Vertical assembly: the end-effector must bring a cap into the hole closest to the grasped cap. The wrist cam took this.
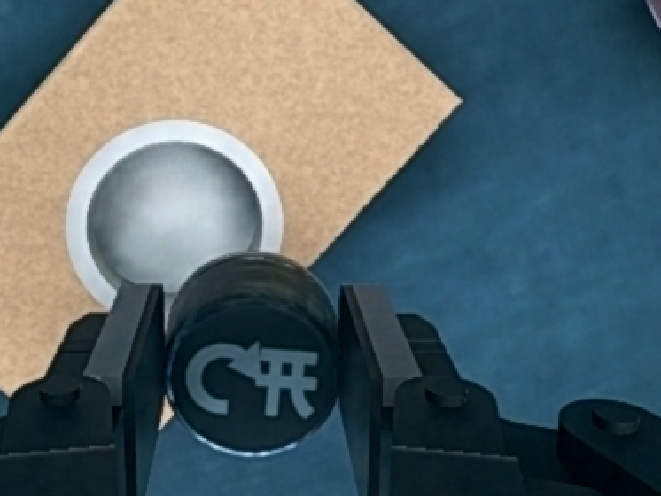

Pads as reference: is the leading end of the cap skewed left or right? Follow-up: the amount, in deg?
Right, 1 degree

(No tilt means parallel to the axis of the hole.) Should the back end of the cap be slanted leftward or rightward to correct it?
It should be slanted rightward.

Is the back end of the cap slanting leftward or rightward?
It slants leftward.

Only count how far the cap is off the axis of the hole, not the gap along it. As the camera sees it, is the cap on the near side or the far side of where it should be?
the far side

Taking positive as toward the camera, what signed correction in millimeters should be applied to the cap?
+15.2 mm
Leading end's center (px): [252, 329]
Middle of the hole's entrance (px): [175, 227]
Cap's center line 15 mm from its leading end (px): [251, 368]
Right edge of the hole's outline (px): [262, 213]
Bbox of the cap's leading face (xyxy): [167, 249, 337, 405]
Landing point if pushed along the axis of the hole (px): [242, 289]
